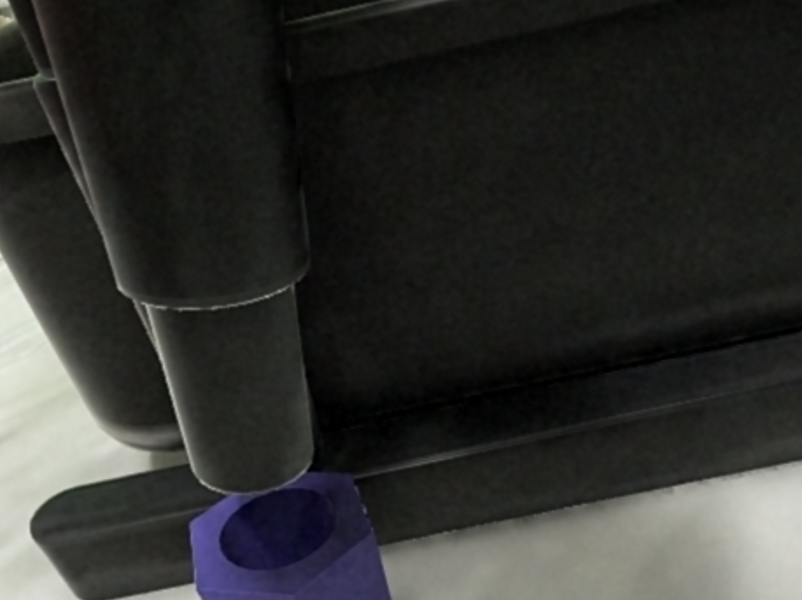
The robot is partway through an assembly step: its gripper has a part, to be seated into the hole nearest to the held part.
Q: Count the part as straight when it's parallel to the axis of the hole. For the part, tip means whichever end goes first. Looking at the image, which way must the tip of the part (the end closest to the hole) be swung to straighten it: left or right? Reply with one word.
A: right
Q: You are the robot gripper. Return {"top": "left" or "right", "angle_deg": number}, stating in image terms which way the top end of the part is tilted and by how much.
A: {"top": "right", "angle_deg": 7.9}
